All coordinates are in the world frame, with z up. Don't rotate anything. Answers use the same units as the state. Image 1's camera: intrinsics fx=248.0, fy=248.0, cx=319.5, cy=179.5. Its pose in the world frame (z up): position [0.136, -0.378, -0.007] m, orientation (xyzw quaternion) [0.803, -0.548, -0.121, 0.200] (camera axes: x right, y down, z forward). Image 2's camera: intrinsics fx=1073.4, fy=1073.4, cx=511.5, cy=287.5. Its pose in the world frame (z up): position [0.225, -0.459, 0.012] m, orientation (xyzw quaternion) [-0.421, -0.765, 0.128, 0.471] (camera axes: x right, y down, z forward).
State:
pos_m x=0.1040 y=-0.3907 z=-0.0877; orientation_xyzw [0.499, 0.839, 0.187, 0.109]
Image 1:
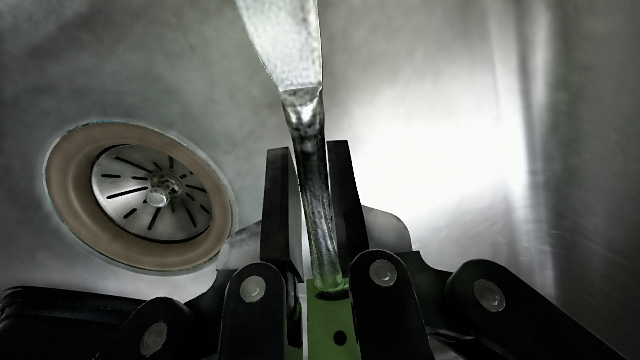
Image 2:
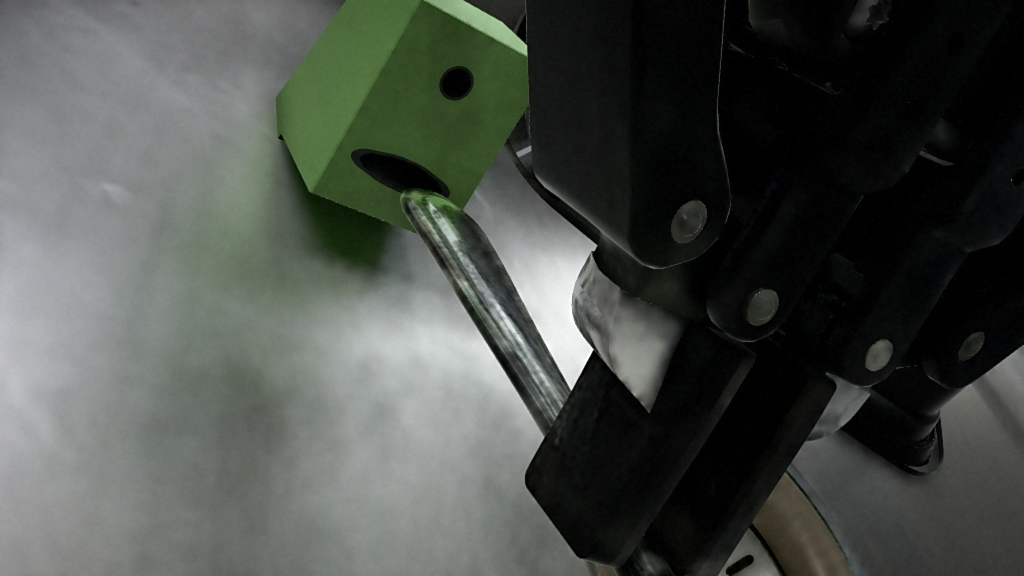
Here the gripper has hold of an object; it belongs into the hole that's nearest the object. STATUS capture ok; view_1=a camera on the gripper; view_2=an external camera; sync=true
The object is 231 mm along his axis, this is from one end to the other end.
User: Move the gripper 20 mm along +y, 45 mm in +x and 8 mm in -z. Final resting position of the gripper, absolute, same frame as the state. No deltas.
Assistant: x=0.1490 y=-0.3707 z=-0.0957
